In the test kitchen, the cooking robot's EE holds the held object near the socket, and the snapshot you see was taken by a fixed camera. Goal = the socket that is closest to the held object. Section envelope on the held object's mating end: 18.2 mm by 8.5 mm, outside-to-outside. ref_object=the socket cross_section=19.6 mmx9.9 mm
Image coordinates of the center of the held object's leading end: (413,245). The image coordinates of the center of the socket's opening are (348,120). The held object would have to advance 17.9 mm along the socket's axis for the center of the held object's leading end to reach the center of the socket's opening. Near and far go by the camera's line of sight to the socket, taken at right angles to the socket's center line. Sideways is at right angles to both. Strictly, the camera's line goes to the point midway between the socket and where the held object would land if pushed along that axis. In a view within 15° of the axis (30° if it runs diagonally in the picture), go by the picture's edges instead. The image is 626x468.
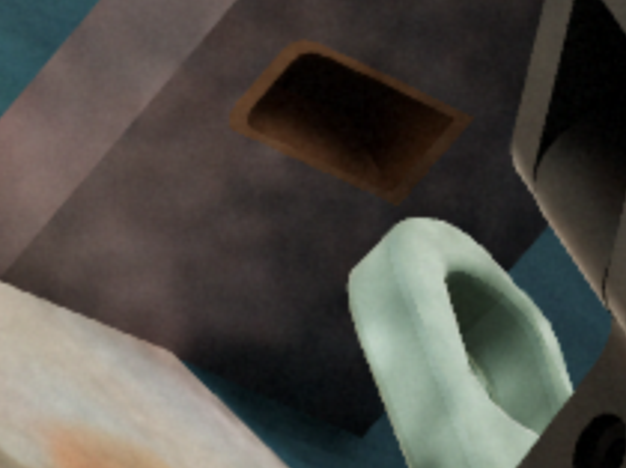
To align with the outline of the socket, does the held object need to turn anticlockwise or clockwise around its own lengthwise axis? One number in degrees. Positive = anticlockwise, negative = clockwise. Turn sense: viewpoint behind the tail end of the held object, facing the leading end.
-1

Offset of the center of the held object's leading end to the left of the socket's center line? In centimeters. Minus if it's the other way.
0.0

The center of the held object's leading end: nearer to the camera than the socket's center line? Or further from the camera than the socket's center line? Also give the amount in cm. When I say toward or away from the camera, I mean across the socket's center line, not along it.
0.0 cm

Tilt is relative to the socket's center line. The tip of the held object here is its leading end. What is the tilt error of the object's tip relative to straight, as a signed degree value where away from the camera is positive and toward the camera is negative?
-3°

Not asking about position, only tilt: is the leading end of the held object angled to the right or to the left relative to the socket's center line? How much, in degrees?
right, 3 degrees

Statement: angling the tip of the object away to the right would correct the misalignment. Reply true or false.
false
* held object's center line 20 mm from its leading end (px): (481,399)
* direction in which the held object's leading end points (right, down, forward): [-0.29, -0.64, 0.71]
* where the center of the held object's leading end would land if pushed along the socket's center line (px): (348,123)
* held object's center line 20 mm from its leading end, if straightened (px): (490,386)
